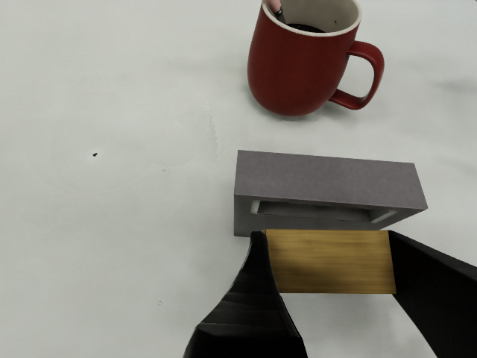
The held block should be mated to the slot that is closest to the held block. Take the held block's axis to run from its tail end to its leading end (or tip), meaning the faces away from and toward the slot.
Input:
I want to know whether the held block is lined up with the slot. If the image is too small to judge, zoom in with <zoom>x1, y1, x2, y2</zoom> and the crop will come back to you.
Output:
<zoom>210, 118, 450, 358</zoom>
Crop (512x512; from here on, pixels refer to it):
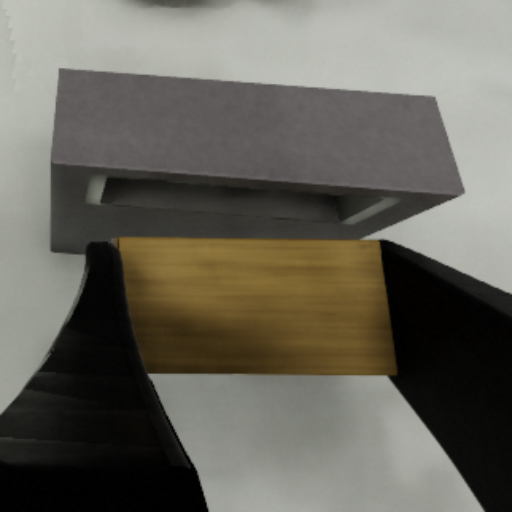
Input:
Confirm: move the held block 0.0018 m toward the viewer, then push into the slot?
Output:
Not yet. Swing the held block's tail end 14 deg toward the viewer, pivoting on its leading end. Then make that move, and guide it straight in.
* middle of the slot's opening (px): (231,201)
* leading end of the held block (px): (237,238)
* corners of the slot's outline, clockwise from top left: (107,177), (385,199), (340,222), (99,203)
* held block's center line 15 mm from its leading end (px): (242,306)
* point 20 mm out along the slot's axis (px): (239,288)
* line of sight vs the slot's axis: 71 deg
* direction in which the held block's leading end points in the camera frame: [0.01, -0.97, 0.23]
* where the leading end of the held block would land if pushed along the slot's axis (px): (234,203)
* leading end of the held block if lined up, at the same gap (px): (234,236)
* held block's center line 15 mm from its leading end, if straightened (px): (243,306)
